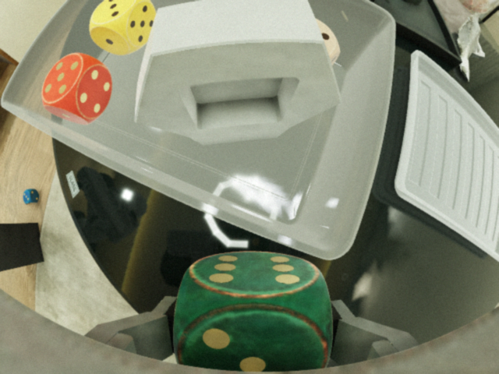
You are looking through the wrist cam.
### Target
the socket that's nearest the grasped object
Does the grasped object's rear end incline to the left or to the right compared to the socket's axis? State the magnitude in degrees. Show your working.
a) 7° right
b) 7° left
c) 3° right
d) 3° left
Leading end at (254, 267)
30 mm back along its center line: (252, 333)
If it were straight, that would be at (262, 336)
The difference has a component of 9.6 px to the left
At about 2.5 px/mm, that's 9.6 / 2.5 = 3.8 mm
Its rear end leans asin(3.8 / 30) = 7° that way, so its leading end points to the right
Answer: b

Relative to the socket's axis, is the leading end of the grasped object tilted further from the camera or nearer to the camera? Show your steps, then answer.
If it were straight, the grasped object would be seen about 105° from end-on
It's seen about 110° from end-on
Its rear end leans 110 - 105 = 5° further from the camera, so its leading end points nearer to the camera
Answer: Nearer

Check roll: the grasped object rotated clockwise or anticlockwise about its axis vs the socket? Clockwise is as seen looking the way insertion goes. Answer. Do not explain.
Anticlockwise

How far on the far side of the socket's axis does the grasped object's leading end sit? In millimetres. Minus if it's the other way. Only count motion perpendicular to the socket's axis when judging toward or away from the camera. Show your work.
Leading end at (254, 267), socket at (239, 107)
Gap along the axis ≈ 73.5 mm
Pushed straight in, it lands at (233, 81)
Its miss has a component of 26.3 px nearer to the camera
Scale that way ≈ 1.02 px/mm
Offset = 26.3 / 1.02 = 25.8 mm
Answer: -25.8

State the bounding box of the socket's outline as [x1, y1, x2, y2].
[175, 77, 301, 130]

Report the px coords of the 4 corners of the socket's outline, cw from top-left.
(175, 88), (301, 77), (281, 122), (198, 130)

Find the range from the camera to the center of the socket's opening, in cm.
11.8 cm

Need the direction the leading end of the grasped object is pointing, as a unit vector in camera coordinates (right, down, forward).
[0.02, -1.00, 0.01]

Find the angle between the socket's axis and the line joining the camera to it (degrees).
64°
